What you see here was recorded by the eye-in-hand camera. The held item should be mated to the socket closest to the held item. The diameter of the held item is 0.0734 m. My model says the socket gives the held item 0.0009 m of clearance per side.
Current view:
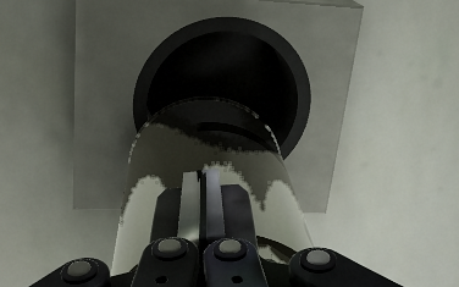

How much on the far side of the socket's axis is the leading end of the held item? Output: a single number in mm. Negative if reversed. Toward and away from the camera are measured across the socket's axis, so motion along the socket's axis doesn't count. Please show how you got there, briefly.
Leading end at [205, 169], socket at [223, 106]
Gap along the axis ≈ 19.1 mm
Pushed straight in, it lands at [200, 153]
Its miss has a component of 35.7 px to the far side
Scale that way ≈ 1.85 px/mm
Offset = 35.7 / 1.85 = 19.3 mm
Answer: 19.3
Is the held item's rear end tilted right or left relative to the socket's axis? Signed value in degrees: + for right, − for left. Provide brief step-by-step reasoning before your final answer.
Leading end at [205, 169]
10 mm back along its center line: [206, 178]
If it were straight, that would be at [208, 178]
The difference has a component of 1.7 px left
At about 2.15 px/mm, that's 1.7 / 2.15 = 0.8 mm
Its rear end leans asin(0.8 / 10) = 5° that way, so its leading end points right
Answer: -5
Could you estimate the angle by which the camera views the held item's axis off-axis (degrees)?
25
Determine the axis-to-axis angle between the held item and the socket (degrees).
5
